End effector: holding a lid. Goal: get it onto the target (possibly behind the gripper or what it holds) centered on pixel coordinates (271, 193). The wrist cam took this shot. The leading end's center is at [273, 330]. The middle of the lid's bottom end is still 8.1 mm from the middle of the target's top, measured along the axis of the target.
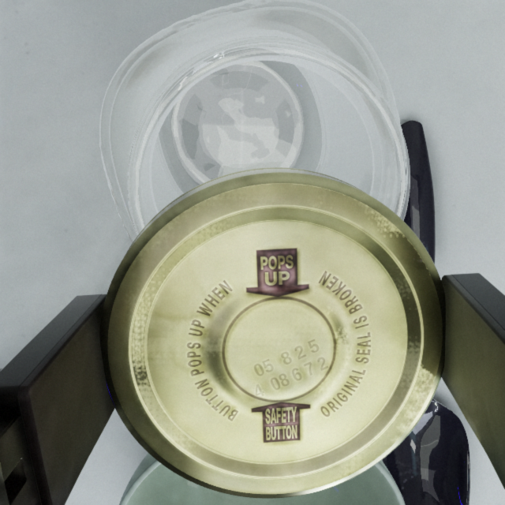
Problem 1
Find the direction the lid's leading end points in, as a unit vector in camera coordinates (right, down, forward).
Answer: [-0.06, -0.25, 0.97]

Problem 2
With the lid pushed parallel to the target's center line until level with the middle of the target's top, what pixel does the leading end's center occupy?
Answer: [269, 314]

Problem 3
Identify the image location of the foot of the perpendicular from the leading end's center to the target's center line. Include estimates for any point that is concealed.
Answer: [275, 201]

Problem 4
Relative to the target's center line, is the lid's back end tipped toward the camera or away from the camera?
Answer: toward

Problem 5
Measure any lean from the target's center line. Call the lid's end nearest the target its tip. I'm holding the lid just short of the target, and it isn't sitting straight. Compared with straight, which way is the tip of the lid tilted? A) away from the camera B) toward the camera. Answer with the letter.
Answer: A

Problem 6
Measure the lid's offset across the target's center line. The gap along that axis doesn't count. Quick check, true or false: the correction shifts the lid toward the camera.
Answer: True

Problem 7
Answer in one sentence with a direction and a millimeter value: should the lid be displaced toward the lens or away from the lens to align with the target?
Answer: It should be displaced 25.6 mm toward the lens.

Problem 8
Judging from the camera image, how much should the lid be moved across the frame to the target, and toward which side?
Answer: 8.3 mm toward the right

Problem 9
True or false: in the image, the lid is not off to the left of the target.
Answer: False
